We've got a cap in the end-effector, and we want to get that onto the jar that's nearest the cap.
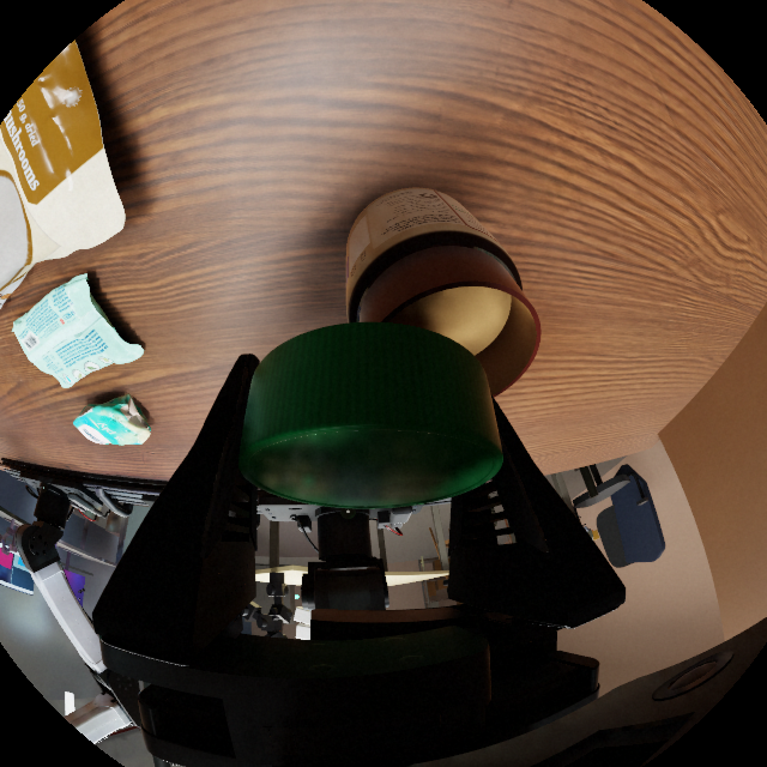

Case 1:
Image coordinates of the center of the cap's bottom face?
(369, 405)

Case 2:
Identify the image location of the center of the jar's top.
(456, 360)

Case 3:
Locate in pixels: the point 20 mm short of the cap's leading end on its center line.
(370, 472)

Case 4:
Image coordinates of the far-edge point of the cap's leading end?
(391, 448)

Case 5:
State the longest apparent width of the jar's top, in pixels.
184 px

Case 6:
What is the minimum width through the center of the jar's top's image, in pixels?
124 px

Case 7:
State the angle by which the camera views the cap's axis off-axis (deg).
59.9°

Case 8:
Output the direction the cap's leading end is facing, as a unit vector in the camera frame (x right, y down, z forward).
[-0.04, -0.83, 0.56]

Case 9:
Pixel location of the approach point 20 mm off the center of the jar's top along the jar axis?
(473, 412)

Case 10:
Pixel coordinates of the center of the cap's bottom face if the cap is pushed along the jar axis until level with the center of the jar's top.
(366, 374)

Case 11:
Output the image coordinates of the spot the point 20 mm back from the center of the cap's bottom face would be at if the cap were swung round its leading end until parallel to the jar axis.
(376, 469)

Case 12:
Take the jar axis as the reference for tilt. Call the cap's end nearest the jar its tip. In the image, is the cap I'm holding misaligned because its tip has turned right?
Yes

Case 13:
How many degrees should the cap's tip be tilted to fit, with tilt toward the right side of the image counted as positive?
-5.2°

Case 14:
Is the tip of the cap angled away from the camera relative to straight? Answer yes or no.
no
